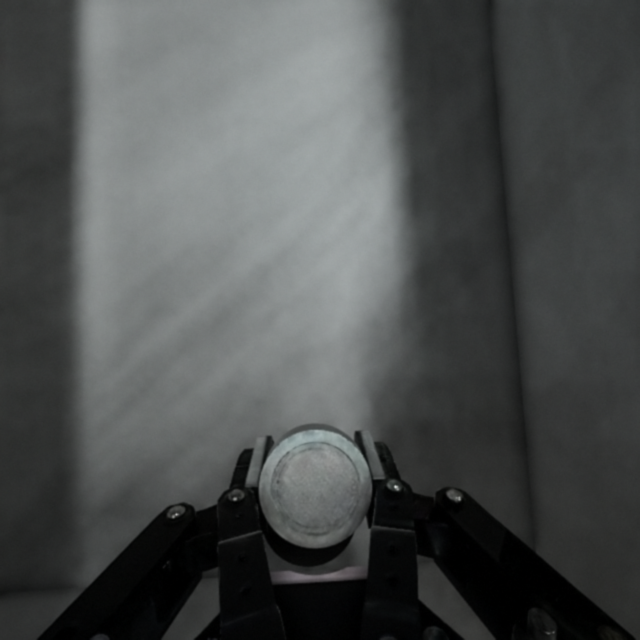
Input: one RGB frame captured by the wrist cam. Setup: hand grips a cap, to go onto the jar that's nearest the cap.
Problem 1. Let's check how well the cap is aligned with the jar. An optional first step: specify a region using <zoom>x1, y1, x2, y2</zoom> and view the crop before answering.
<zoom>110, 240, 450, 580</zoom>
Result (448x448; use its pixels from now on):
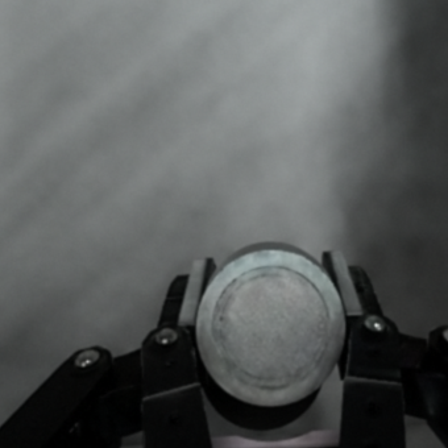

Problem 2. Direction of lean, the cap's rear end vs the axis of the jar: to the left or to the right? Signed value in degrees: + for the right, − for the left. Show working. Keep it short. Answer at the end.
Leading end at (270, 311)
10 mm back along its center line: (271, 323)
If it were straight, that would be at (271, 324)
The difference has a component of 0.4 px to the left
At about 3.66 px/mm, that's 0.4 / 3.66 = 0.1 mm
Its rear end leans asin(0.1 / 10) = 1° that way, so its leading end points to the right
=> -1

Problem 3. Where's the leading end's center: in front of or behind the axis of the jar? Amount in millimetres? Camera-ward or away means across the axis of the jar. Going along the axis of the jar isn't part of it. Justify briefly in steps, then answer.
Leading end at (270, 311), jar at (262, 364)
Gap along the axis ≈ 13.4 mm
Pushed straight on, it lands at (268, 297)
Its miss has a component of 65.9 px toward the viewer
Scale that way ≈ 3.23 px/mm
Offset = 65.9 / 3.23 = 20.4 mm
=> 20.4 mm in front
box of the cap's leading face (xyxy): [201, 241, 338, 383]
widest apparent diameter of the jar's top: 133 px
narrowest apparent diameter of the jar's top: 125 px
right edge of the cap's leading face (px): (338, 306)
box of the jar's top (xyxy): [198, 298, 326, 431]
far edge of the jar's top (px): (266, 431)
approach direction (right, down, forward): [-0.05, 0.08, 1.00]
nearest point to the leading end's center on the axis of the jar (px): (263, 384)
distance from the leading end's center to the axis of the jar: 20.7 mm
